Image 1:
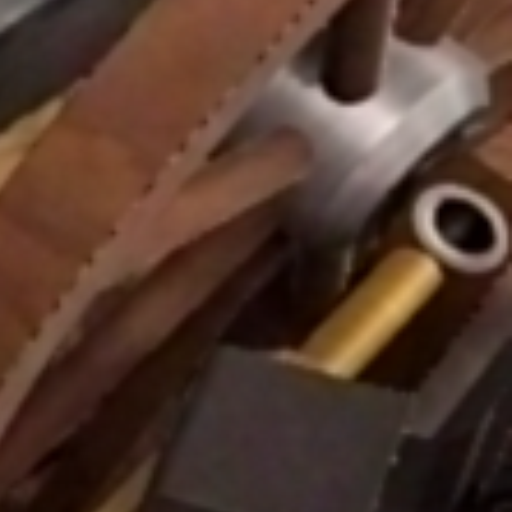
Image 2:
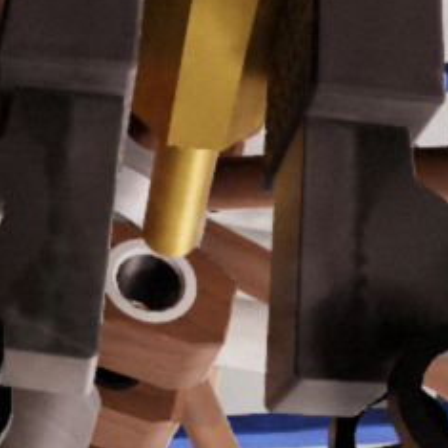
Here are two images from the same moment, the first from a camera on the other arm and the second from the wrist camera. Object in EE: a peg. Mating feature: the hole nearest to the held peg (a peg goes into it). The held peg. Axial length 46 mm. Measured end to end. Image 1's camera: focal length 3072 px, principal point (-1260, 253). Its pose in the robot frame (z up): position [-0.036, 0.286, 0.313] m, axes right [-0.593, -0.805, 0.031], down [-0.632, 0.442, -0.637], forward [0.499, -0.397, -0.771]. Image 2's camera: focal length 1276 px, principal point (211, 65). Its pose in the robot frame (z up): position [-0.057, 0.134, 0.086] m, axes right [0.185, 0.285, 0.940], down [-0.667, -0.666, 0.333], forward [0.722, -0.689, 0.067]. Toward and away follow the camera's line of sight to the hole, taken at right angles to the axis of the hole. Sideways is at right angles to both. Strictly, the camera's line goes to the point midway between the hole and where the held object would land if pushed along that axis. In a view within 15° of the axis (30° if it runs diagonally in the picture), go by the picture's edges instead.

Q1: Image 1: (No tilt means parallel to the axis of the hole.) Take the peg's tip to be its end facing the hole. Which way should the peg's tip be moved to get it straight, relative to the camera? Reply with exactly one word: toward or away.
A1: away
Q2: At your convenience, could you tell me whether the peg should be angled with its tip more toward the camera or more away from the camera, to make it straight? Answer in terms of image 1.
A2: Away
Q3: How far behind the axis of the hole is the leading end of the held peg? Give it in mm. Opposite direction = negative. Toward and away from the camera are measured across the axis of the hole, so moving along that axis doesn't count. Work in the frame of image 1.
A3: -0.3
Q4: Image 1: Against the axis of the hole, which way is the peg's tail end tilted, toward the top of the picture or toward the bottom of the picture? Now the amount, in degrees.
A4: Down, 7.1 degrees
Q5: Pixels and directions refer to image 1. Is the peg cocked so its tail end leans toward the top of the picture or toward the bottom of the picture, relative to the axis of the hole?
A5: Down
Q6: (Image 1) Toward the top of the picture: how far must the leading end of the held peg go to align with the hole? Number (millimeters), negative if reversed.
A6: 0.3
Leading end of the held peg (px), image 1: (419, 263)
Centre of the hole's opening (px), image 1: (461, 228)
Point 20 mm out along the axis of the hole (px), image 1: (332, 326)
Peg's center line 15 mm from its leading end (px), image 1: (329, 359)
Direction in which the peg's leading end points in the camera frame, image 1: [0.74, -0.59, 0.33]
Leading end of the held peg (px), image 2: (169, 238)
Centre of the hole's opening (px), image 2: (149, 280)
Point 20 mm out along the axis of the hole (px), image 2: (204, 142)
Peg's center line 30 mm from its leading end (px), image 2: (214, 9)
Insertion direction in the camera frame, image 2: [-0.26, 0.68, 0.69]
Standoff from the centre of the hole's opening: 7.2 mm
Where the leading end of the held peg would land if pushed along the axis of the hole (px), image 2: (151, 283)
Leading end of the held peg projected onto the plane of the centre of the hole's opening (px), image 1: (465, 228)
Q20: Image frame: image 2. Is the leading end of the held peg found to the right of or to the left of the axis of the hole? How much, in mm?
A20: Right, 0.3 mm
